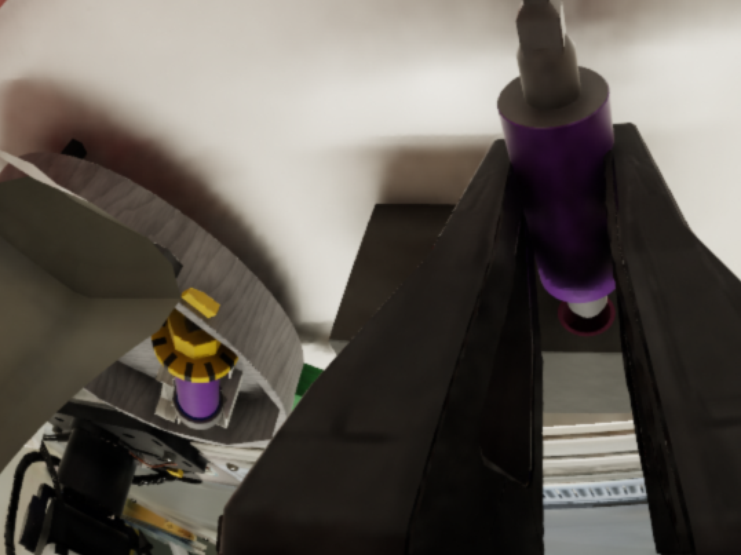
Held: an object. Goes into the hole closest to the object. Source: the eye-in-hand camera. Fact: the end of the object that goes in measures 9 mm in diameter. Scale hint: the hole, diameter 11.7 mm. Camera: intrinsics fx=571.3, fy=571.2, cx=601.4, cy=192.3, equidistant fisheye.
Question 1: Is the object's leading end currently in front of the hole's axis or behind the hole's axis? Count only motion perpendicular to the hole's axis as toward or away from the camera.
In front
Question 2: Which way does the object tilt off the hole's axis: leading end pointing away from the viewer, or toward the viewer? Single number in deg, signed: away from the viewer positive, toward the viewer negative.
+1
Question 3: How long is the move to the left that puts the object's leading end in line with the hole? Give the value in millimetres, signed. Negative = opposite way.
0
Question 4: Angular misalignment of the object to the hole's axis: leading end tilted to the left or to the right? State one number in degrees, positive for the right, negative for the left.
+6
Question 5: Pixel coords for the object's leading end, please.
(588, 306)
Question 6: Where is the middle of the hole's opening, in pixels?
(586, 312)
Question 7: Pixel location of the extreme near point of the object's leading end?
(588, 320)
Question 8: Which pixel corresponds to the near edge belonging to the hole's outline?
(586, 332)
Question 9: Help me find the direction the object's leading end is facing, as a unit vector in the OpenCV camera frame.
[0.08, 0.72, 0.69]
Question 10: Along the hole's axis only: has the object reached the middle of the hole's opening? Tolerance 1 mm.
No
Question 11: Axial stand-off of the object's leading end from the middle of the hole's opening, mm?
6 mm
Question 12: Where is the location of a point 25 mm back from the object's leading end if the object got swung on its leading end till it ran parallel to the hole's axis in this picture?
(590, 231)
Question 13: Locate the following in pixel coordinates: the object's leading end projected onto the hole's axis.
(586, 297)
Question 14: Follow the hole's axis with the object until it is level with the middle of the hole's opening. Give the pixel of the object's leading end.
(588, 321)
